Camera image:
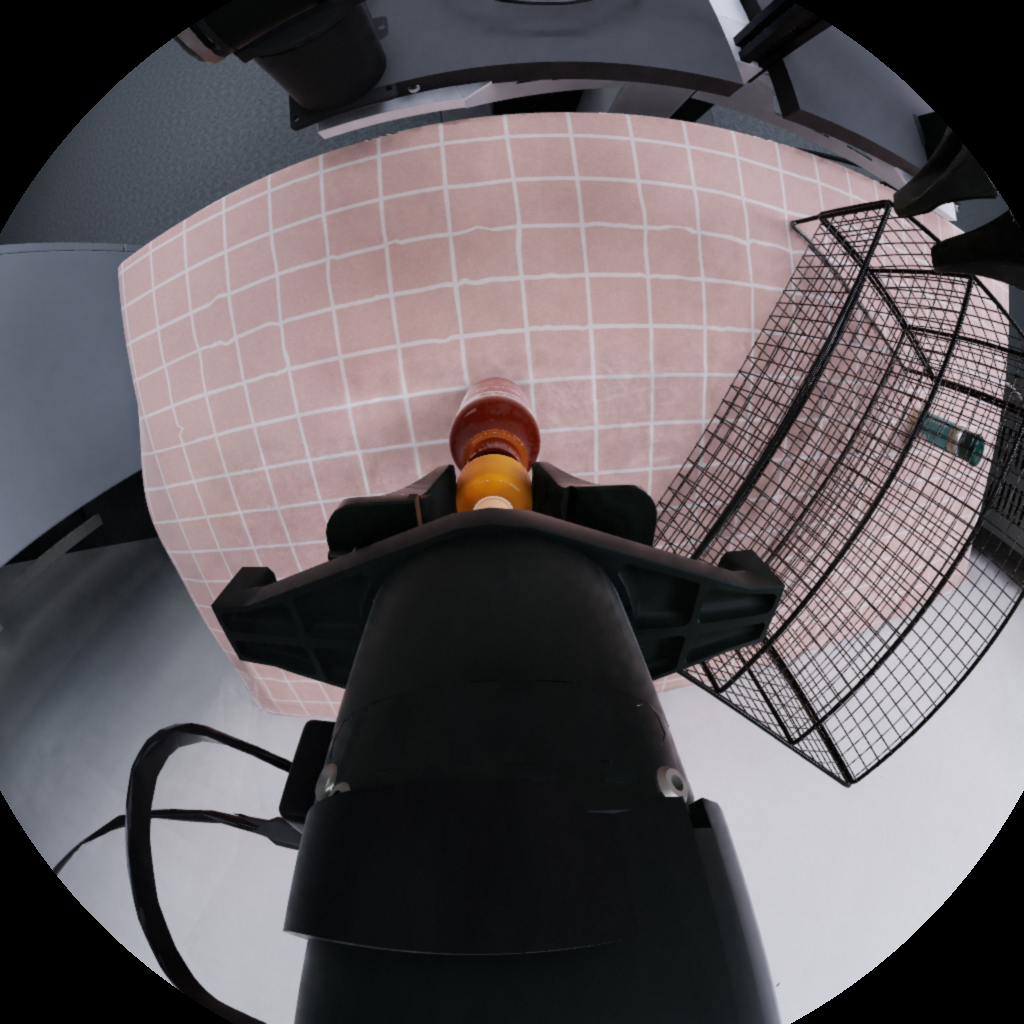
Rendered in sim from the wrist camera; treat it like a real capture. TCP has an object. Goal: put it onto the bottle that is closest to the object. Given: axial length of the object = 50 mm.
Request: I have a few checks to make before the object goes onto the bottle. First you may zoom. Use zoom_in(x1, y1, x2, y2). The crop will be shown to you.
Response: zoom_in(440, 440, 550, 550)
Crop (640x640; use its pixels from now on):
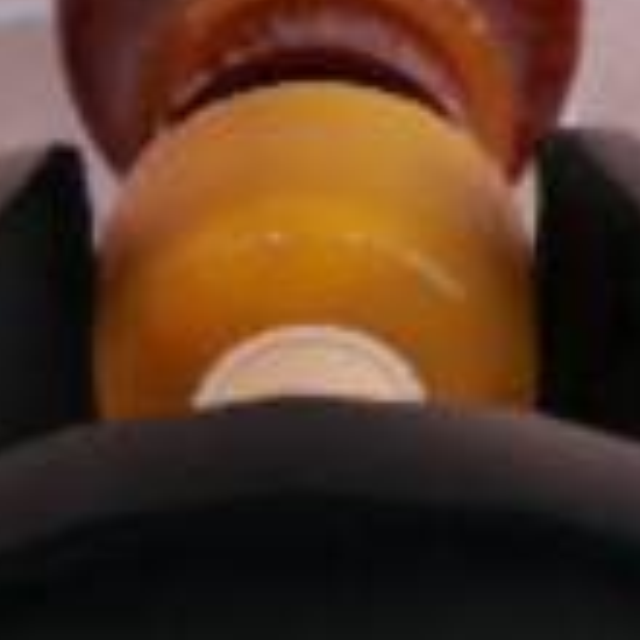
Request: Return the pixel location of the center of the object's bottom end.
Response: (314,285)
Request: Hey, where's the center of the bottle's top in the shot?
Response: (313,205)
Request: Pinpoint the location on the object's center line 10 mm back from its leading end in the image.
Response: (315,348)
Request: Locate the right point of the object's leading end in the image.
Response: (534,290)
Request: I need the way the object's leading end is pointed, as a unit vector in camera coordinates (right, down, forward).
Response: [-0.05, -0.49, 0.87]
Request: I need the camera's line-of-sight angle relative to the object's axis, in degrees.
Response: 26
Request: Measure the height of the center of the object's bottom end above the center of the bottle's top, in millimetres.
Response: 4
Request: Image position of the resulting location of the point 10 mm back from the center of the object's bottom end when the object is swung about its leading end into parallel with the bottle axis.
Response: (312,341)
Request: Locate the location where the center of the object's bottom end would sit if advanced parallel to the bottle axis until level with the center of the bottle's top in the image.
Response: (315,262)
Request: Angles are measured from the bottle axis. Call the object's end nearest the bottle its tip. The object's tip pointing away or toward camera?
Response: toward
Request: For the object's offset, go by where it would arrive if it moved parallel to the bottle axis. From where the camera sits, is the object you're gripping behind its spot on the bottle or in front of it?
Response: Behind
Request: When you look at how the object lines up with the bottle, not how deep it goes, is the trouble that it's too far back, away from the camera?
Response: Yes
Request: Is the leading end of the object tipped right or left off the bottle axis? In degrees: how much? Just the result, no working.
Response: 1° left
